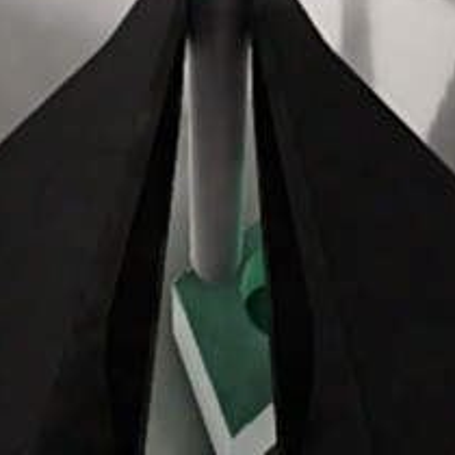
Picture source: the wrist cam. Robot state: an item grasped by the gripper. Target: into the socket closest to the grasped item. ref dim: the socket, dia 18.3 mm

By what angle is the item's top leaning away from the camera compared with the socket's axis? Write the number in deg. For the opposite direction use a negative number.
1

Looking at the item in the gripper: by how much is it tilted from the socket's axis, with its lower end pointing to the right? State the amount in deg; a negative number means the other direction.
1

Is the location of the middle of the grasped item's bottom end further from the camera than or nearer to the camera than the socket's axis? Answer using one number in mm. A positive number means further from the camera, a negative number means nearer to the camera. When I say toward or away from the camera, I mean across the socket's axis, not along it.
0.3
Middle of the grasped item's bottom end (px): [216, 253]
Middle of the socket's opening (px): [277, 289]
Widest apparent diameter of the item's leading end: 61 px
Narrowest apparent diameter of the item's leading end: 50 px
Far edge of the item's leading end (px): [219, 223]
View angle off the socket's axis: 22°
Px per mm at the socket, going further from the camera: 5.0
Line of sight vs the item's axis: 25°
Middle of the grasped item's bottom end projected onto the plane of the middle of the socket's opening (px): [215, 278]
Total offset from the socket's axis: 16.1 mm
